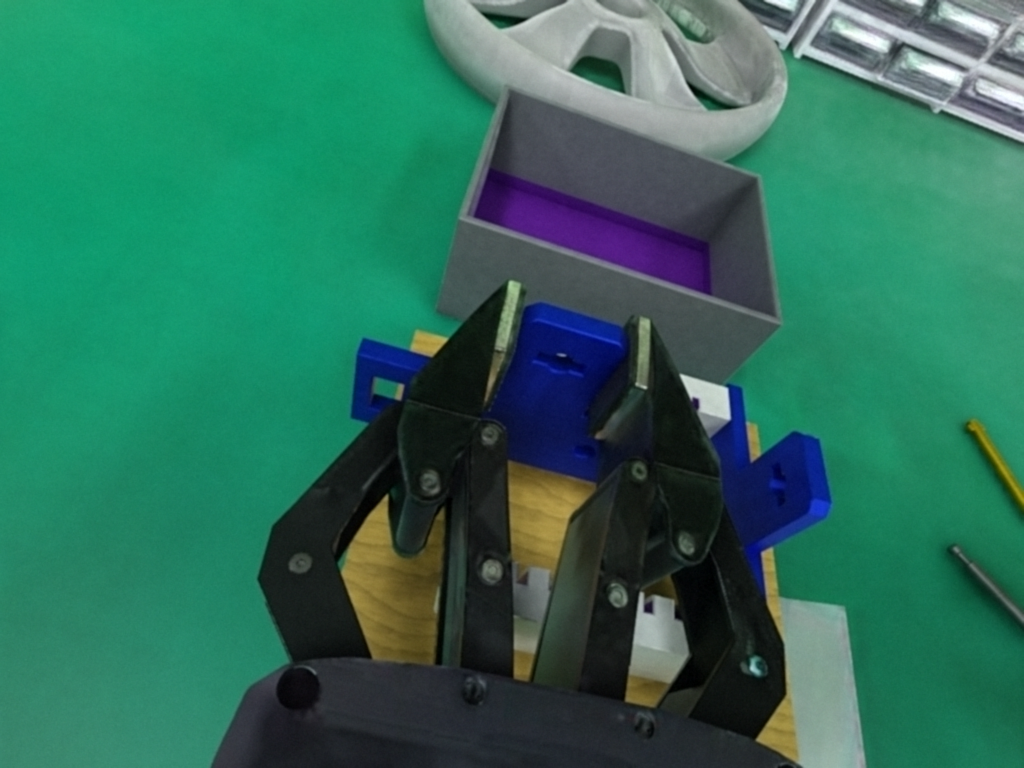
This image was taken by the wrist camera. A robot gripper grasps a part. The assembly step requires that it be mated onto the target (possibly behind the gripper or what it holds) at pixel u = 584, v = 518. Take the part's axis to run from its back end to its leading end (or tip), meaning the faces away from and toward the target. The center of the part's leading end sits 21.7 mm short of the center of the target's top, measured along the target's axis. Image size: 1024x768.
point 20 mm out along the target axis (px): [606, 495]
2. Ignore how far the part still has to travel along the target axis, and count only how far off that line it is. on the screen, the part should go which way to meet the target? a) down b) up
a
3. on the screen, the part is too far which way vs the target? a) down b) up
b
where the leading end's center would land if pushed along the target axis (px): [491, 479]
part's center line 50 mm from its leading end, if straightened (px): [557, 362]
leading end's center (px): [506, 451]
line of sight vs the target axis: 31°
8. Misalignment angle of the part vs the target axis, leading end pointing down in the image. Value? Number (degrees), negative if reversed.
0
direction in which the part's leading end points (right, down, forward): [-0.27, 0.55, 0.79]
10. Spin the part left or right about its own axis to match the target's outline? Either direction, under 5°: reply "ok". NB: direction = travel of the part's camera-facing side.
ok
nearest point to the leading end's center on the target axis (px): [608, 493]
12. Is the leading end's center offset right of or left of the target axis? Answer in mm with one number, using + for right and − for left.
-33.9
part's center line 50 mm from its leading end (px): [557, 362]
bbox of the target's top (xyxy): [310, 328, 801, 763]
